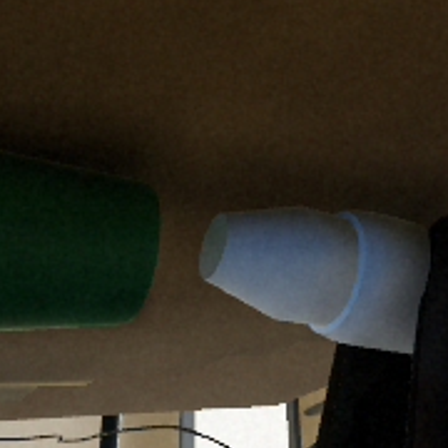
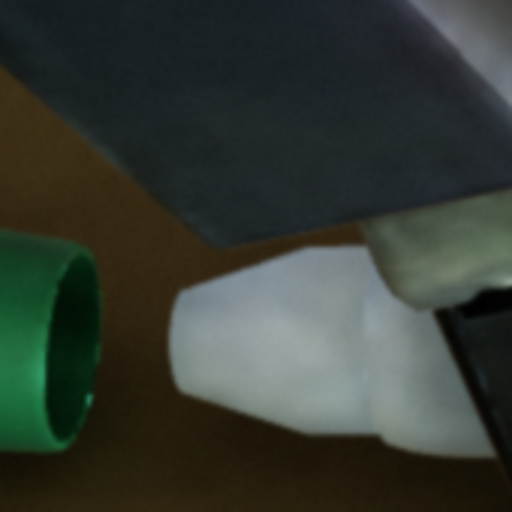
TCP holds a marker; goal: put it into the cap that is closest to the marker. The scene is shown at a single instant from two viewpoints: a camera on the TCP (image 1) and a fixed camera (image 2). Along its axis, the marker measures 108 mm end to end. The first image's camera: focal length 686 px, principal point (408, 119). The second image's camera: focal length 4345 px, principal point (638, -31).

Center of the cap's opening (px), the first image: (134, 251)
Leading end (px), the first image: (213, 245)
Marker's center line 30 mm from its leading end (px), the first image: (411, 287)
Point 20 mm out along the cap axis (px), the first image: (288, 263)
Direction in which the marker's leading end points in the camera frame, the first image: [-0.80, -0.30, -0.53]
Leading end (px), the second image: (185, 341)
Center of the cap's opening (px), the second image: (72, 347)
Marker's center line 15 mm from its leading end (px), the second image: (372, 340)
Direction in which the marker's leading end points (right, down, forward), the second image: [-0.98, 0.03, 0.20]
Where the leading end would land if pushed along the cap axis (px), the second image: (83, 331)
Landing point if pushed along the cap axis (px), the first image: (144, 239)
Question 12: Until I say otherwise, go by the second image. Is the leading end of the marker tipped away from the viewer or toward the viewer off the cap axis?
Away
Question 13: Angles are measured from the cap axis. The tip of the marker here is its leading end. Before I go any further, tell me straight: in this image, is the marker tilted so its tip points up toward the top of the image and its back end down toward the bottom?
No
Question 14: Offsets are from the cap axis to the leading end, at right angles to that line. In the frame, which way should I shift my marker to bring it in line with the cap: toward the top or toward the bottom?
bottom
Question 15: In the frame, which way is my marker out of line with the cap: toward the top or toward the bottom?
top
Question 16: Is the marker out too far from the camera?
Yes
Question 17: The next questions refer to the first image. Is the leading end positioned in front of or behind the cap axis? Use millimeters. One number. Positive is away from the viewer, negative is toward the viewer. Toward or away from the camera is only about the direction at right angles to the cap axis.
-2.5
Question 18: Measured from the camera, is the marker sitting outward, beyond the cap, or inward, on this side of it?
Inward
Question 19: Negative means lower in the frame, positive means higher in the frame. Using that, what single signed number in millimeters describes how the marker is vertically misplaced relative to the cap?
+1.4 mm
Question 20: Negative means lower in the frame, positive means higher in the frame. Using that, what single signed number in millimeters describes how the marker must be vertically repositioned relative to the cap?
-1.4 mm
